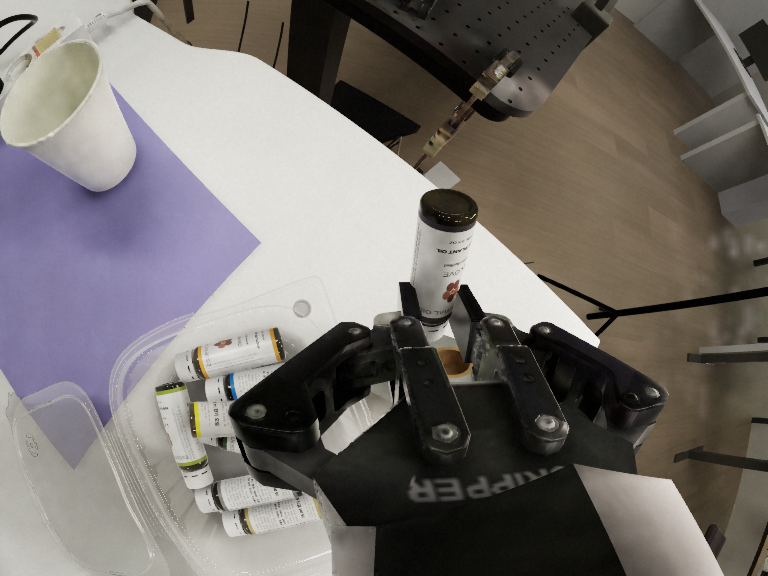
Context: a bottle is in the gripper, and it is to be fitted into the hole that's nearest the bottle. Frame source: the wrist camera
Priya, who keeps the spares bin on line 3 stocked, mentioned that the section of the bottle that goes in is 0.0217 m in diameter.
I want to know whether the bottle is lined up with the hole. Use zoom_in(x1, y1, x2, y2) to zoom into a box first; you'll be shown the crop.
zoom_in(260, 150, 530, 420)
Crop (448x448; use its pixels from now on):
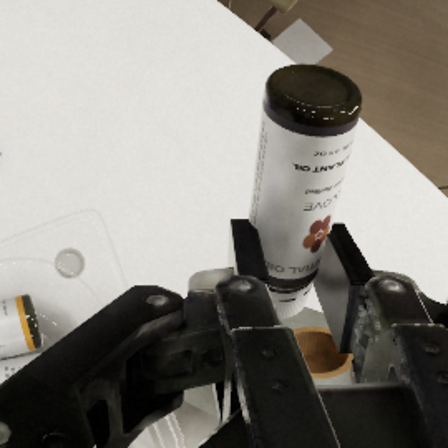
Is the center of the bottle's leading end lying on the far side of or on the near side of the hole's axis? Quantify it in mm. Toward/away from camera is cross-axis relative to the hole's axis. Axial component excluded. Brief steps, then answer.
Leading end at [275, 293], hole at [314, 351]
Gap along the axis ≈ 27.3 mm
Pushed straight in, it lands at [273, 358]
Its miss has a component of 9.4 px to the near side
Scale that way ≈ 1.75 px/mm
Offset = 9.4 / 1.75 = 5.4 mm
=> Near side, 5.4 mm
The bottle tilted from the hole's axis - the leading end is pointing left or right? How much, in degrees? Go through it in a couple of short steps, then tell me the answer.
Leading end at [275, 293]
50 mm back along its center line: [298, 177]
If it were straight, that would be at [278, 147]
The difference has a component of 21.6 px right
At about 3.59 px/mm, that's 21.6 / 3.59 = 6.0 mm
Its tail end leans asin(6.0 / 50) = 7° that way, so its leading end points left
=> Left, 7°
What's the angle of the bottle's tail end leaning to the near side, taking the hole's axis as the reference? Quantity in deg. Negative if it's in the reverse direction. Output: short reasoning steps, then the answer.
If it were straight, the bottle would be seen about 57° from end-on
It's seen about 39° from end-on
Its tail end leans 57 - 39 = 18° to the near side, so its leading end points to the far side
=> 18
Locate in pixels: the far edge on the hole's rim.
[315, 331]
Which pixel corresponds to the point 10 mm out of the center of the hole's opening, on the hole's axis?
[316, 329]
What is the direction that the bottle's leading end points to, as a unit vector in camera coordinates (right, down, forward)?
[-0.04, 0.70, 0.71]
